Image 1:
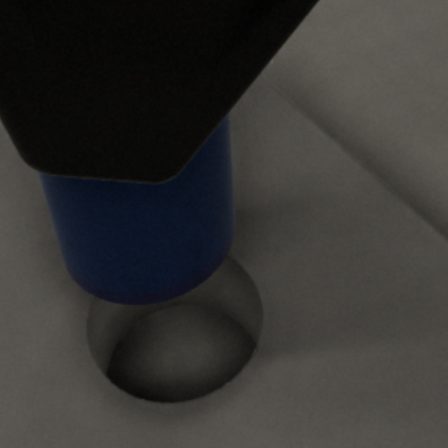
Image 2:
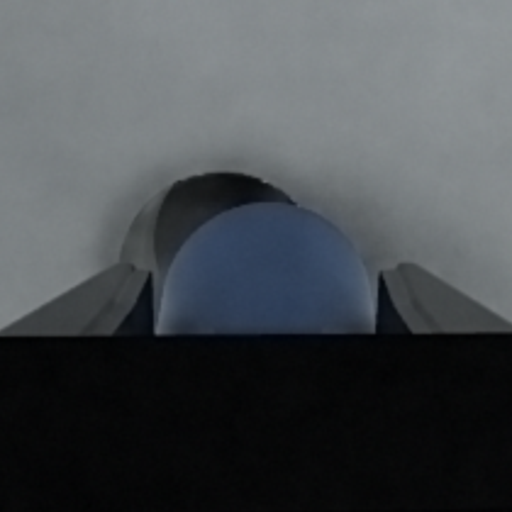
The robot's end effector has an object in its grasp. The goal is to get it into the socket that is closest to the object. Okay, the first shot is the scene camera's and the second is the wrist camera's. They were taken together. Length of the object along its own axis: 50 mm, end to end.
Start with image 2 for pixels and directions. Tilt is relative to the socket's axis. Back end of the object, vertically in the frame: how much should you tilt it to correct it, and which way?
3°, up
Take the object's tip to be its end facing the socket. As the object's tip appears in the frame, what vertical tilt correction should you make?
Tip tilted down
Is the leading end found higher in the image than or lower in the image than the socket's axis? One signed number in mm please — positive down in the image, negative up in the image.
0.2
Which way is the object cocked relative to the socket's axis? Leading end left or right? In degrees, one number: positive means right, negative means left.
-8
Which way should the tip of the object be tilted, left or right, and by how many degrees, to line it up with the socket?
Right, 8 degrees
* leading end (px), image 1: (146, 235)
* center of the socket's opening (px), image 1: (172, 321)
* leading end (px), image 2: (267, 302)
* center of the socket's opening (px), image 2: (221, 276)
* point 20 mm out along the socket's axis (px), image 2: (172, 334)
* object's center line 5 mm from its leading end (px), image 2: (266, 319)
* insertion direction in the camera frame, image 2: [0.01, -0.02, 1.00]
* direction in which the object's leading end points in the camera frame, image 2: [-0.13, -0.07, 0.99]
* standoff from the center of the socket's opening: 8.4 mm
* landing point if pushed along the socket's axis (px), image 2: (283, 278)
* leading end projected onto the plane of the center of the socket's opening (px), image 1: (155, 278)
